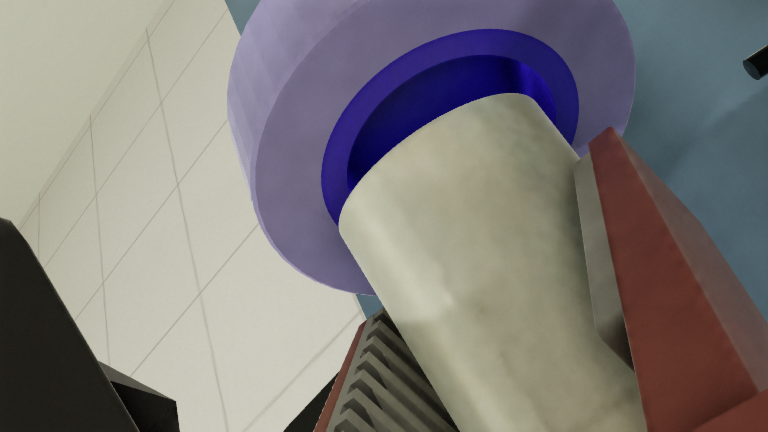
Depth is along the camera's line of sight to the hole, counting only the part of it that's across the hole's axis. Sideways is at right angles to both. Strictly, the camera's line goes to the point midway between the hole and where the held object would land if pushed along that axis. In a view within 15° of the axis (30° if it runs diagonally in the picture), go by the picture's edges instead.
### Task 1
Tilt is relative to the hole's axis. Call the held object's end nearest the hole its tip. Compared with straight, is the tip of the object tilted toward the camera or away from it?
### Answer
The tip is tilted 23° toward the camera.
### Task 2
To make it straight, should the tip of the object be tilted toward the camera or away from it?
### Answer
The tip should be tilted 23° away from the camera.
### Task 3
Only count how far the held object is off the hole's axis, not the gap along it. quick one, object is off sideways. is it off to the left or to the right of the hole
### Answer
to the left
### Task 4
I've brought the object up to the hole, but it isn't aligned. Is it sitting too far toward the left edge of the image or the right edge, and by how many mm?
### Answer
The left edge, 4 mm
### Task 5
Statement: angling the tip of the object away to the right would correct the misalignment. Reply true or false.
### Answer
true
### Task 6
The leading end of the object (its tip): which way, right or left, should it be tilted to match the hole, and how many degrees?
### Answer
Right, 2°
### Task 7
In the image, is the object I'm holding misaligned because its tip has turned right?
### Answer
No
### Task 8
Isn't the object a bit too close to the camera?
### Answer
Yes
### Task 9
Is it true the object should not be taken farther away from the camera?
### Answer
No
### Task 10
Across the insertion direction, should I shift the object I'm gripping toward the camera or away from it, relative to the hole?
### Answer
I should shift it away from the camera.
